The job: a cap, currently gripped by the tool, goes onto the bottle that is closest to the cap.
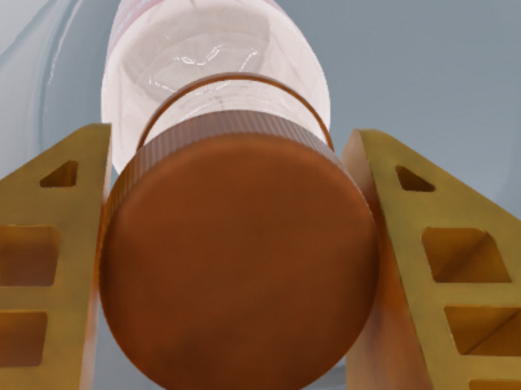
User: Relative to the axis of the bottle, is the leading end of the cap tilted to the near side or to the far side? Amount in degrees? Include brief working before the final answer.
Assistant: If it were straight, the cap would be seen about 24° from end-on
It's seen about 23° from end-on
Its back end leans 24 - 23 = 1° to the near side, so its leading end points to the far side
=> 1 deg to the far side
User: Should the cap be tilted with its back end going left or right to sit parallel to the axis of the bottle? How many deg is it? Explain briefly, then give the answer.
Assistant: Leading end at (233, 237)
10 mm back along its center line: (240, 265)
If it were straight, that would be at (240, 267)
The difference has a component of 0.6 px right
At about 7.05 px/mm, that's 0.6 / 7.05 = 0.1 mm
Its back end leans asin(0.1 / 10) = 1° that way, so its leading end points left
=> 1 deg left
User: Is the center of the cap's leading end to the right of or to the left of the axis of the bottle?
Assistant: left
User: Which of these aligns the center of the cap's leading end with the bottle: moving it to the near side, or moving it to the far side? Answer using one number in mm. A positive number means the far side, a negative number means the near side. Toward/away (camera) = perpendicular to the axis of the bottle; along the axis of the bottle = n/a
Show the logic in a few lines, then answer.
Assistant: Leading end at (233, 237), bottle at (243, 198)
Gap along the axis ≈ 24.6 mm
Pushed straight on, it lands at (219, 181)
Its miss has a component of 23.1 px to the near side
Scale that way ≈ 5.21 px/mm
Offset = 23.1 / 5.21 = 4.4 mm
=> 4.4
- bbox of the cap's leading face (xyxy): [100, 109, 361, 361]
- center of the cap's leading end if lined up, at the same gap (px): (261, 257)
